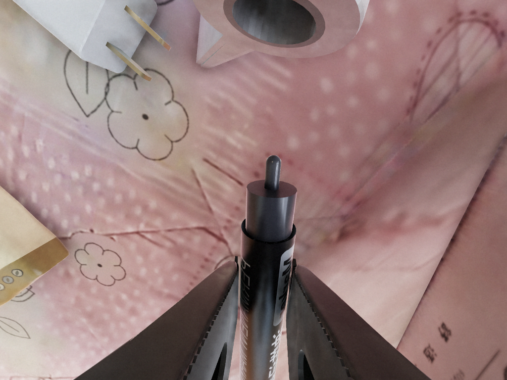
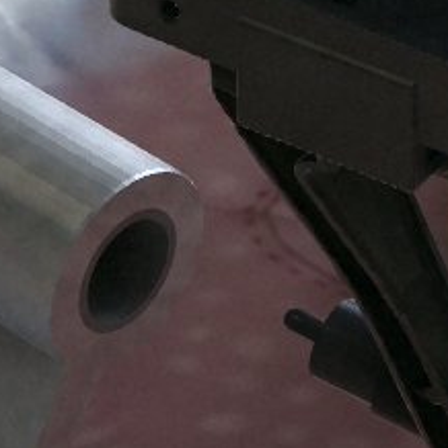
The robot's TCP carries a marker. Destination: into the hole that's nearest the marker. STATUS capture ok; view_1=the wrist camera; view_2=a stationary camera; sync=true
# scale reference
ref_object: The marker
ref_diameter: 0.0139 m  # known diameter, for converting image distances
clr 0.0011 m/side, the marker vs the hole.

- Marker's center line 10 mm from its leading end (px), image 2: (347, 345)
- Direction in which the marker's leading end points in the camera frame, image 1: [0.04, -0.93, -0.37]
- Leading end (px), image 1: (274, 155)
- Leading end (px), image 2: (285, 314)
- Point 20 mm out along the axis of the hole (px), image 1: (252, 131)
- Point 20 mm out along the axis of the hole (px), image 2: (235, 336)
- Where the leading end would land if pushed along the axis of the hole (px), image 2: (156, 238)

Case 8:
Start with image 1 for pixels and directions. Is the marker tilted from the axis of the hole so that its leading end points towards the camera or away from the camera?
Towards

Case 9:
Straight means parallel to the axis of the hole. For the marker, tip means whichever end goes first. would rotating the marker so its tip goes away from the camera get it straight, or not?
yes
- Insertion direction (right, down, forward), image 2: [-0.76, -0.44, 0.49]
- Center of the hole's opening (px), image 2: (128, 271)
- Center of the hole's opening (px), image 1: (273, 23)
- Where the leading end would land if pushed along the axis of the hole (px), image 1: (305, 22)
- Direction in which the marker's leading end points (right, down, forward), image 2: [-0.85, -0.41, 0.34]

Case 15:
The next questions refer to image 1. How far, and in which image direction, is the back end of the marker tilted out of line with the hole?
9° to the right

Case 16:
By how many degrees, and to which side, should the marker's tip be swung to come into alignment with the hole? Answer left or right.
9 degrees, right

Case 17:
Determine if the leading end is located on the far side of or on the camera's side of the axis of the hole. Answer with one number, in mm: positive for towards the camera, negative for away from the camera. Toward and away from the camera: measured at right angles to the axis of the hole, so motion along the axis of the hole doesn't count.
2.5

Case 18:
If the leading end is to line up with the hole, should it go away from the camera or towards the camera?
Away
